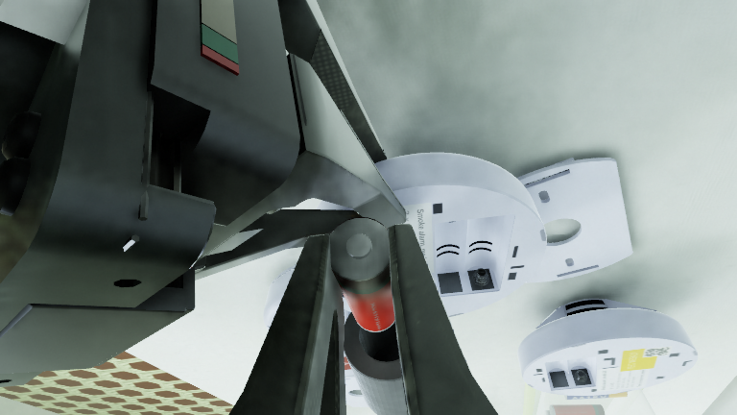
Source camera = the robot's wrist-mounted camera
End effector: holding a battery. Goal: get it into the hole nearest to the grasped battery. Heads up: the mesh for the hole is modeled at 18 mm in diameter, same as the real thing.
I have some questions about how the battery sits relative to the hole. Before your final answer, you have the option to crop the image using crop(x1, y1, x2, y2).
crop(280, 170, 520, 410)
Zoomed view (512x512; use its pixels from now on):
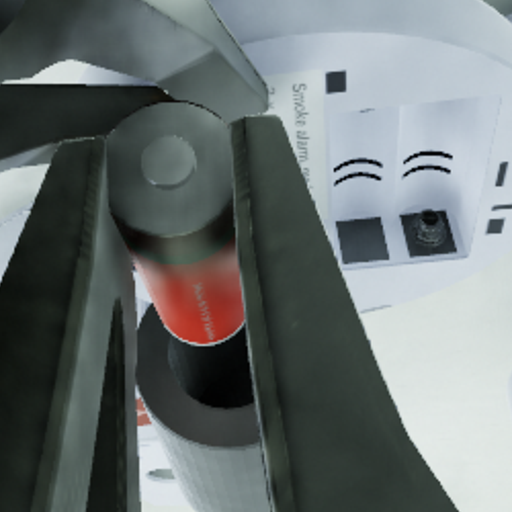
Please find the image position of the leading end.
x=204, y=296
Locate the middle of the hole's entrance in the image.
x=227, y=347
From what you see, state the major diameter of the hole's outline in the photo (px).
121
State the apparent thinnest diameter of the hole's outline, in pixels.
115
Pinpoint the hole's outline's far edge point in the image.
x=215, y=294
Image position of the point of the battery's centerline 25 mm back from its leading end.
x=189, y=243
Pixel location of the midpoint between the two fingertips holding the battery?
x=173, y=154
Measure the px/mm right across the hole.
6.7
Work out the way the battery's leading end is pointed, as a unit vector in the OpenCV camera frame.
[0.08, 0.48, 0.87]
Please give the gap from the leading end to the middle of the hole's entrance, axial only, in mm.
8.4
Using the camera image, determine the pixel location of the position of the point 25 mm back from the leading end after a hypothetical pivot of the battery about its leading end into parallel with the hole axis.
x=181, y=200
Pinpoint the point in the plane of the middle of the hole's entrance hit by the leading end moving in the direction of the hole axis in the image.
x=210, y=323
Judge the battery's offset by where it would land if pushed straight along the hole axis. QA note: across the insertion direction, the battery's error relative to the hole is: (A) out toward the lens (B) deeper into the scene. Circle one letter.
B
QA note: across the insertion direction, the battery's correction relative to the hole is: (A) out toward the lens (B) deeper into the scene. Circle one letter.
A
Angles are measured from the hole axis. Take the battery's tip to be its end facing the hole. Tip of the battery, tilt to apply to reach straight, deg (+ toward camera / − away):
14°
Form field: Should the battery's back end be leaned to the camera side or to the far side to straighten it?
The back end should be leaned 14° to the far side.
